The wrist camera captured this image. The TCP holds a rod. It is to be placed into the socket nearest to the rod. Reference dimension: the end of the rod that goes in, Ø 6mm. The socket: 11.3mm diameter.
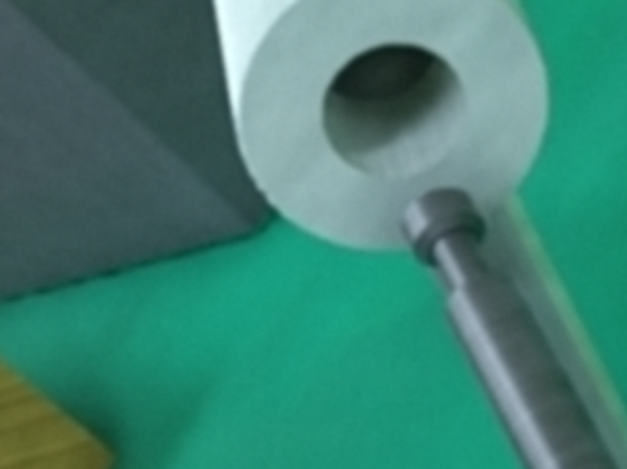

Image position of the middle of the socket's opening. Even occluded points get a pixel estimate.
(394, 111)
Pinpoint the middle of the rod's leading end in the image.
(433, 209)
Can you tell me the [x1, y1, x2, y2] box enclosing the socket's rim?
[321, 42, 466, 177]
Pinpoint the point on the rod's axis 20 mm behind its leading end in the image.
(533, 396)
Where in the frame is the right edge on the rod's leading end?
(469, 193)
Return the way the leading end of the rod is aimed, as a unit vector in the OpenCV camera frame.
[-0.35, -0.70, 0.63]
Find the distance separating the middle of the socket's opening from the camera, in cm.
18.3 cm
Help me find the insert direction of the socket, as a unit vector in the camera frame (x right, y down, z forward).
[-0.13, -0.47, 0.88]
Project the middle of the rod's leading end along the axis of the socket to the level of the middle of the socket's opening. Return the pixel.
(428, 191)
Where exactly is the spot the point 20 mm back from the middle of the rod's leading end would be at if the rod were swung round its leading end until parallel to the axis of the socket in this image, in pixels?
(473, 332)
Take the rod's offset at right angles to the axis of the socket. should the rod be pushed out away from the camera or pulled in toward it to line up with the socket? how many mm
pulled in toward the camera, 7 mm
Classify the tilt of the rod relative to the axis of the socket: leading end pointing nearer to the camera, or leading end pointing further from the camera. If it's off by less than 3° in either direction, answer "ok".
nearer
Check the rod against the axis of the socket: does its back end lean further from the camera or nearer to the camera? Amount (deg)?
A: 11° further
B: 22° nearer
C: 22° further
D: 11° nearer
C
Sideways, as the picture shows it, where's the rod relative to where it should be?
Too far right
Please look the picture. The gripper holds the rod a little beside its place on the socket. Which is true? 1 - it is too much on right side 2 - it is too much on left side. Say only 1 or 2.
1
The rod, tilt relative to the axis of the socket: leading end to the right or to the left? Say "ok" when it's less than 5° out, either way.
left
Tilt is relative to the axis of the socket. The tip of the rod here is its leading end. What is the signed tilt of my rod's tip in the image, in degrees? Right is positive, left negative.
-8°
